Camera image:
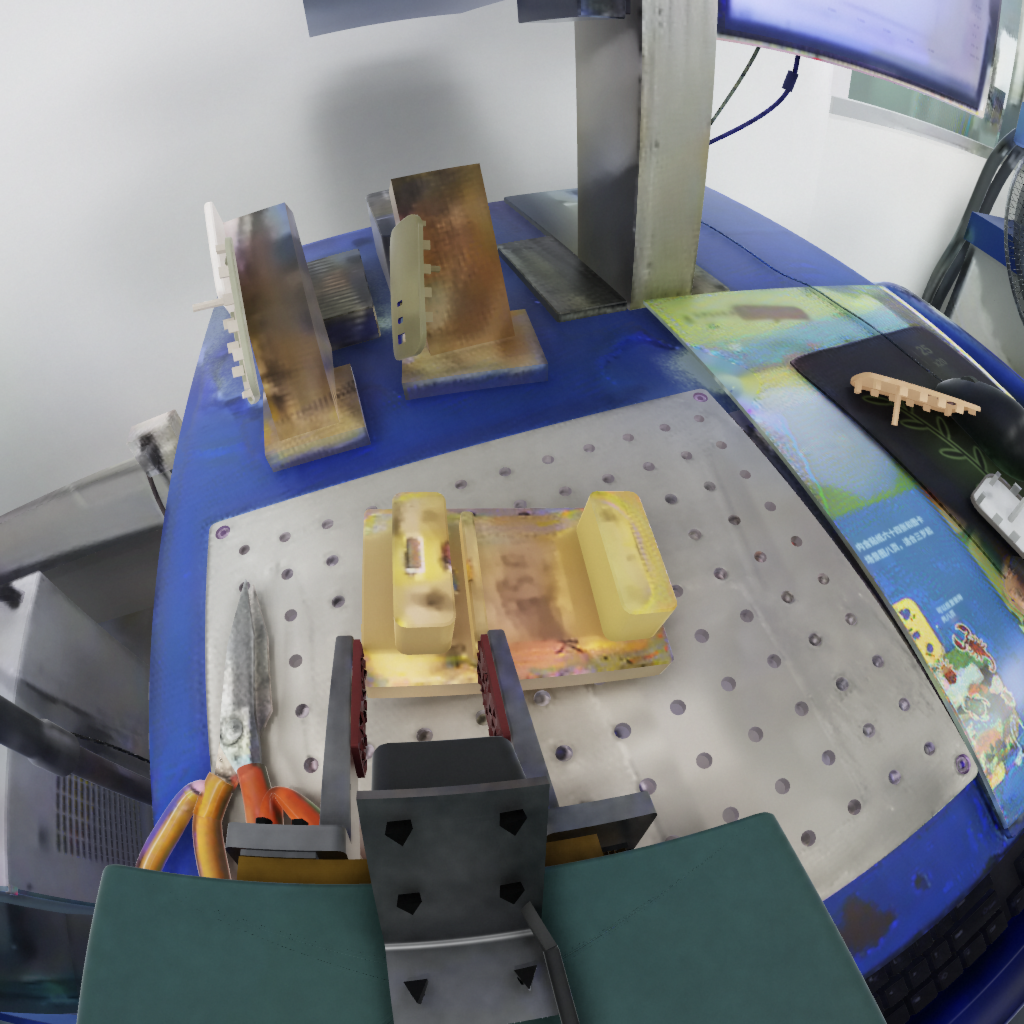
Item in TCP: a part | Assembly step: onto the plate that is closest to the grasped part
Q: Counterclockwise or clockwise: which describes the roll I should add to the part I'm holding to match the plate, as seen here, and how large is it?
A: Counterclockwise, 10.0°.
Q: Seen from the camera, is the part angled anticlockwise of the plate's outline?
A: No
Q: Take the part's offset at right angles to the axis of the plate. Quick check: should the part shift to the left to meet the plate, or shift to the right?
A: It should shift to the right.
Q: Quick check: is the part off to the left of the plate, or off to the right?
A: It's off to the left.
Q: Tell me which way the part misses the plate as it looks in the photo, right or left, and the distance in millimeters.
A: Left, 17 millimeters
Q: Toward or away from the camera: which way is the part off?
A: Away from the camera
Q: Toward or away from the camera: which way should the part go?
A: Toward the camera
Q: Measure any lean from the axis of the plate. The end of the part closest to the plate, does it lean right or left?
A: It leans left.
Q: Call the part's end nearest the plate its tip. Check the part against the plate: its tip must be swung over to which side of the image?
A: Right
